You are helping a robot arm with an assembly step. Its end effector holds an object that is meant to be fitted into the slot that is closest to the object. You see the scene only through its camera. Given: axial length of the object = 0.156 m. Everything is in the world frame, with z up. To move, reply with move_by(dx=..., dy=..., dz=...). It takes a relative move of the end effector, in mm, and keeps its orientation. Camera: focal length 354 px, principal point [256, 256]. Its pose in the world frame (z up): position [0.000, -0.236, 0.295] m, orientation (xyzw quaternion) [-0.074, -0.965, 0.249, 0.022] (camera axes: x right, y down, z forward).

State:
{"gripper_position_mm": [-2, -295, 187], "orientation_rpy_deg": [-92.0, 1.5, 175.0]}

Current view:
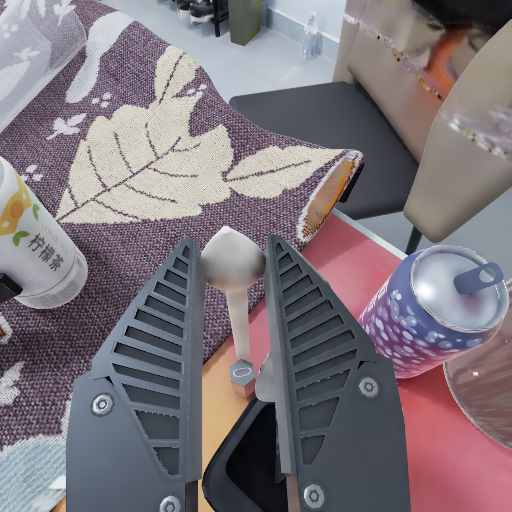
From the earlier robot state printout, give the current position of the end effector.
[-2, -295, 187]

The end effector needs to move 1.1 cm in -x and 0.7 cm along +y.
move_by(dx=-11, dy=7, dz=0)
